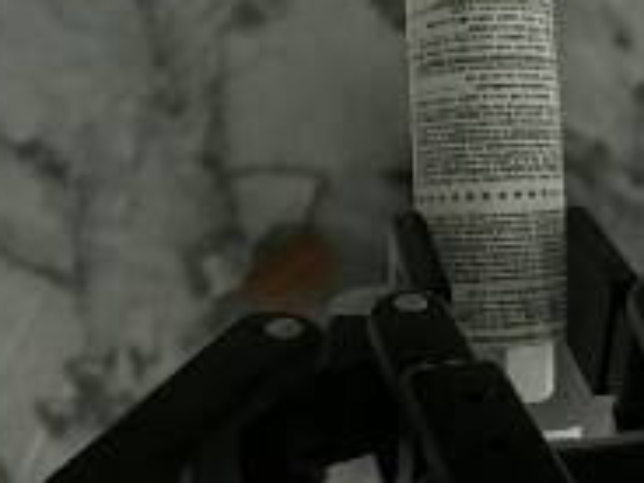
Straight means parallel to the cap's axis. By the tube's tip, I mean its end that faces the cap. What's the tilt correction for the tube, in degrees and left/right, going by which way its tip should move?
3° right

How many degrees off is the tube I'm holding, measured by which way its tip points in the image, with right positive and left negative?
-3°

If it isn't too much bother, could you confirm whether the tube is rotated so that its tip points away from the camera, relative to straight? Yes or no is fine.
Yes

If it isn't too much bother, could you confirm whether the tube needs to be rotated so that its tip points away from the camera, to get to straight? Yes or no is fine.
No

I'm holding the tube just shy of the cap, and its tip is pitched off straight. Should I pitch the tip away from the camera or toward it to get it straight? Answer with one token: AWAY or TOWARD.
TOWARD

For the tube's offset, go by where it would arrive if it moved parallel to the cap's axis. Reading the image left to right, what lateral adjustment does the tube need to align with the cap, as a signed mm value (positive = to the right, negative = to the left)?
+1.6 mm

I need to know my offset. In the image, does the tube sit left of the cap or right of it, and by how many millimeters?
Left of it, 1.6 mm

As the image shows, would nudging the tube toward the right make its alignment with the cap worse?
No
